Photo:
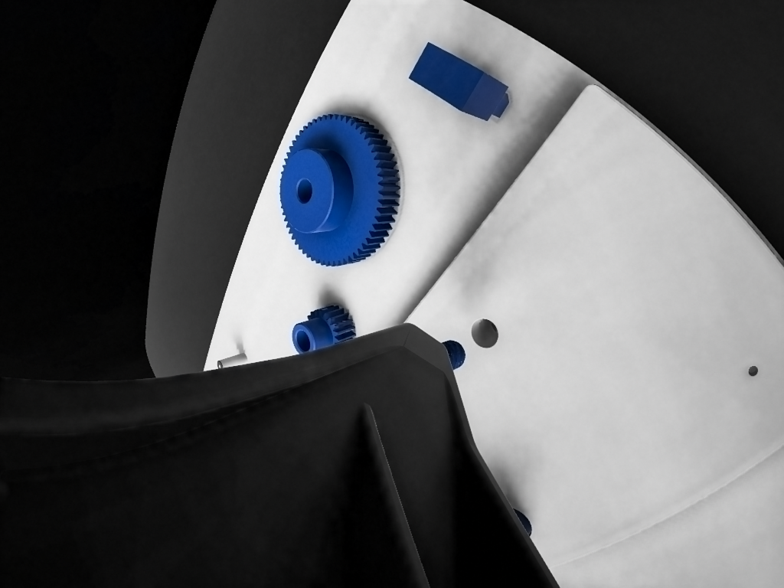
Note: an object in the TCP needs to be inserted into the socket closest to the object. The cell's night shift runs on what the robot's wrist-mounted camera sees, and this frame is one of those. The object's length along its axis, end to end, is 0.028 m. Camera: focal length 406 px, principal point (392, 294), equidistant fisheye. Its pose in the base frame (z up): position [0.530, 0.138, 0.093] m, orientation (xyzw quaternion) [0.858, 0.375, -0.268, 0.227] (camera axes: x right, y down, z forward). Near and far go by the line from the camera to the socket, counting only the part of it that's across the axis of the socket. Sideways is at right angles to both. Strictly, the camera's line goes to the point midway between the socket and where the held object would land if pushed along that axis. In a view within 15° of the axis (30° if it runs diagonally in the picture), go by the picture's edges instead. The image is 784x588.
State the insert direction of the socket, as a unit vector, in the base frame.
[0.00, 0.00, -1.00]

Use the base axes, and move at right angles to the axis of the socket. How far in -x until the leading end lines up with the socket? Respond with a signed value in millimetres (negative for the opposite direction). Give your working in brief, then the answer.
Move down in the image ≈ -0.4 mm, along [0.99, -0.15, 0.00]
Move away from the camera ≈ -3.4 mm, along [-0.15, -0.99, 0.00]
x: -0.4 × 0.99 + -3.4 × -0.15 = 0.1 mm
Final answer: -0.1

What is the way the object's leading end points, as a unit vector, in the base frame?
[0.03, -0.23, -0.97]

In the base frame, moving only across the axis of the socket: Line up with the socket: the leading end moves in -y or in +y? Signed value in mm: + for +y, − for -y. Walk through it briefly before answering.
Move down in the image ≈ -0.4 mm, along [0.99, -0.15, 0.00]
Move away from the camera ≈ -3.4 mm, along [-0.15, -0.99, 0.00]
y: -0.4 × -0.15 + -3.4 × -0.99 = 3.4 mm
Final answer: 3.4

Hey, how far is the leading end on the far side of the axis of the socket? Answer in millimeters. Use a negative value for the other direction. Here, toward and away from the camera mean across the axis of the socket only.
3.4

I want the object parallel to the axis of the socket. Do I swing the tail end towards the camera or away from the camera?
Away

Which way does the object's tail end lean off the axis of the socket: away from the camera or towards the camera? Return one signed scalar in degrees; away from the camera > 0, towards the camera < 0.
-13

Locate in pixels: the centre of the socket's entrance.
(484, 333)

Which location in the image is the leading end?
(451, 354)

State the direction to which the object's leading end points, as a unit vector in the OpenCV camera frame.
[0.51, -0.02, 0.86]

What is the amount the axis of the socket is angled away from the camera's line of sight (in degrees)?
31

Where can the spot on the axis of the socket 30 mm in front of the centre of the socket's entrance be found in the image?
(428, 366)

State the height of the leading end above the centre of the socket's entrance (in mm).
15.0

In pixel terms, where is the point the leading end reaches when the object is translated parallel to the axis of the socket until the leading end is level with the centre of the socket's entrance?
(476, 339)

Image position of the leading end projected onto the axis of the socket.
(459, 348)
